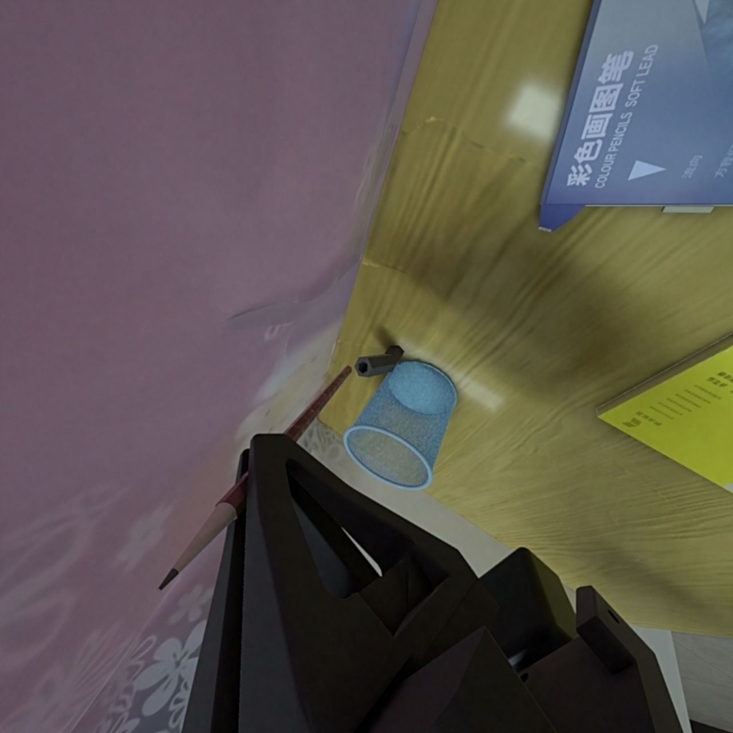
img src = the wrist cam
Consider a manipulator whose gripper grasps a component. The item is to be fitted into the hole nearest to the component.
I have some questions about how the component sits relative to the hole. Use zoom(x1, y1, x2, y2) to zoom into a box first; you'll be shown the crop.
zoom(300, 340, 400, 440)
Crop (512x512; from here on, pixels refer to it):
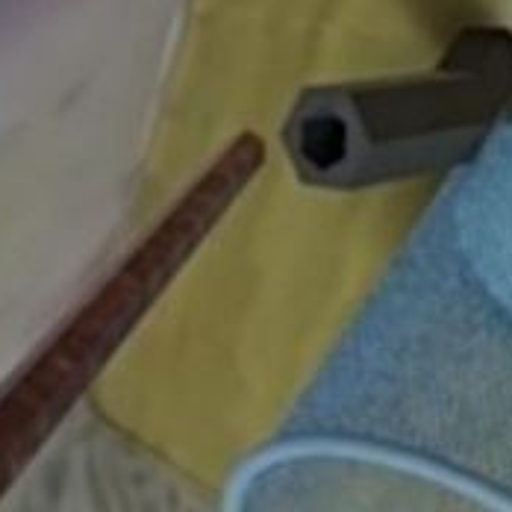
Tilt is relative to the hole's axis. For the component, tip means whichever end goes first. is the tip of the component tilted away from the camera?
yes
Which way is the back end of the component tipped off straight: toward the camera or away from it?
The back end is tipped toward the camera.
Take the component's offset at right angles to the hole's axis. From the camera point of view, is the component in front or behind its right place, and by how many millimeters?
In front, 2.3 mm
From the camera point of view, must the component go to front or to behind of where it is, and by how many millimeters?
To behind, 2.3 mm
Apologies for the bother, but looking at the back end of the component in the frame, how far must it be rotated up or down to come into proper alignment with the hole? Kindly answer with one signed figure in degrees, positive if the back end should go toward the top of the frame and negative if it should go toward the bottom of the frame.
+12°
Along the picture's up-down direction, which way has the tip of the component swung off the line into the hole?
Upward
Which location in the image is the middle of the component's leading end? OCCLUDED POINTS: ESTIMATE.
(247,149)
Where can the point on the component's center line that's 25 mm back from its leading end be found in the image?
(211,191)
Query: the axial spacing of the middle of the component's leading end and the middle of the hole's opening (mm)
23.9
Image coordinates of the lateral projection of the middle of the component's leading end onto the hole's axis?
(237,154)
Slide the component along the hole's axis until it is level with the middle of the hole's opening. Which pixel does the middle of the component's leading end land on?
(333,135)
